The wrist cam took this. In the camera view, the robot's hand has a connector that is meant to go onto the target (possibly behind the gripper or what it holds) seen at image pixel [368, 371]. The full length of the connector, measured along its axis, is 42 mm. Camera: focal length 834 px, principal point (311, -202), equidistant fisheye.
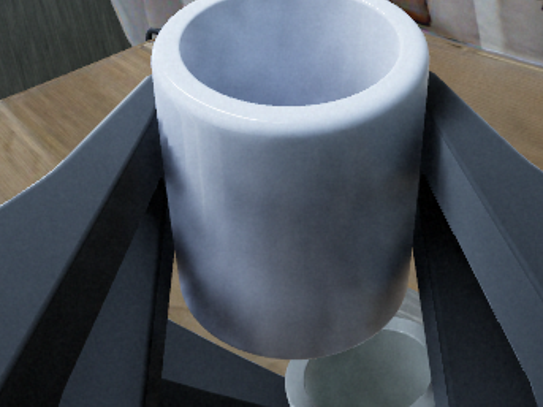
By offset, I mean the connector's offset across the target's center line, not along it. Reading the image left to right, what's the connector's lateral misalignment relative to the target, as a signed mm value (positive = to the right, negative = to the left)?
-7.8 mm
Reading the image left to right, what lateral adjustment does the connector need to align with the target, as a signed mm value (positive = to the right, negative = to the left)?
+7.8 mm
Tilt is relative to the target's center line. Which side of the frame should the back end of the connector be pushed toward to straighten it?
Left
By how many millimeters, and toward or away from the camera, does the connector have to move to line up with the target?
5.5 mm toward the camera.
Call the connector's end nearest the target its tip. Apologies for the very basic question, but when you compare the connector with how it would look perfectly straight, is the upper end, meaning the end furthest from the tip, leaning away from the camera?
No
